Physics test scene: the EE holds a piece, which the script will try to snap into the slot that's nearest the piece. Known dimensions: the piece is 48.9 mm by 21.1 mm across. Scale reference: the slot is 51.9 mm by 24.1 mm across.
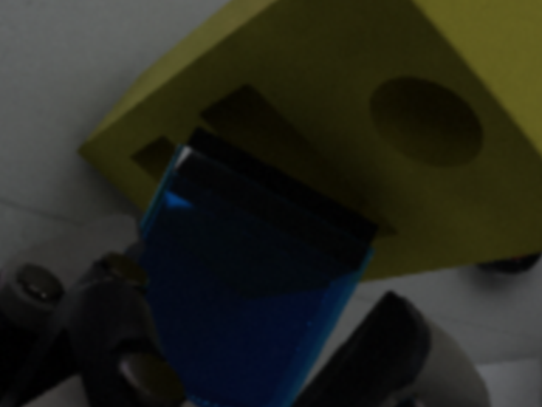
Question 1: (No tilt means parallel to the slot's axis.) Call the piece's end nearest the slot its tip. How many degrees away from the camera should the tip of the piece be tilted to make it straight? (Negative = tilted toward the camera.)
11.9°
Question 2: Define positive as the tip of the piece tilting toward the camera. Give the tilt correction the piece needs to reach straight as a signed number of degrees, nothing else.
-11.9
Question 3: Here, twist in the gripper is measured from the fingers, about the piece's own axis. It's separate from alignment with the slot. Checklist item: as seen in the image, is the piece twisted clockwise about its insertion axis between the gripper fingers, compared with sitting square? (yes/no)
No
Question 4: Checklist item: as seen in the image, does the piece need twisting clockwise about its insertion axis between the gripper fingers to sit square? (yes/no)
Yes
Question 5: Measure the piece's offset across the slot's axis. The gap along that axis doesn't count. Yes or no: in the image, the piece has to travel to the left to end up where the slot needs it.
No
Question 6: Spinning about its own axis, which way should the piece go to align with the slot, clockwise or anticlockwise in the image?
It should go clockwise.
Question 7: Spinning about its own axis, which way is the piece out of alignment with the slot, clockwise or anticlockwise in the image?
It's out anticlockwise.
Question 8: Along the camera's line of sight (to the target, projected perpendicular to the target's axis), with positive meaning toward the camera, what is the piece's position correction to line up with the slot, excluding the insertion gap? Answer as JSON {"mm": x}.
{"mm": -3.0}
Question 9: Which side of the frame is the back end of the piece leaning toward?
Right
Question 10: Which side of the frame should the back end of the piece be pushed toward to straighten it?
Left
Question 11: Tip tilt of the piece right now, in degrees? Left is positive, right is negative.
+5.2°
